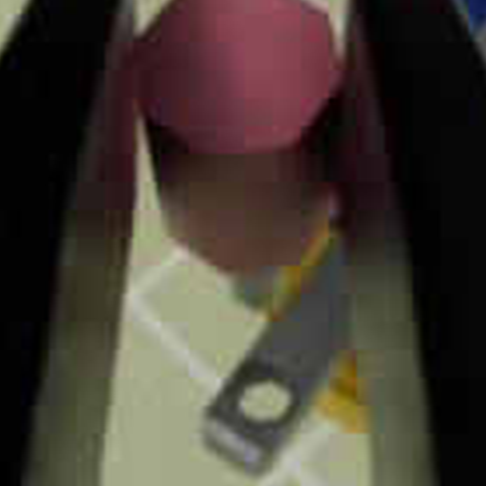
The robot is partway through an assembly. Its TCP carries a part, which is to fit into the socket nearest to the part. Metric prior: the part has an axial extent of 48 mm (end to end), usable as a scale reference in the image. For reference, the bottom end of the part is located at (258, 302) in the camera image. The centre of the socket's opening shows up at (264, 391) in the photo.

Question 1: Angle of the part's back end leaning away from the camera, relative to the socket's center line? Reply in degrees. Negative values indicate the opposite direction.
-1
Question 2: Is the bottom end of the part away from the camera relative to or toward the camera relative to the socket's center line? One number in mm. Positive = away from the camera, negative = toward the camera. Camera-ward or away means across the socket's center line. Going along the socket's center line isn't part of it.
-0.6
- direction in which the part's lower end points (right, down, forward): [0.04, 0.55, 0.83]
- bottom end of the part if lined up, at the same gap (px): (260, 297)
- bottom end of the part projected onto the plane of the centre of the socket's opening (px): (262, 396)
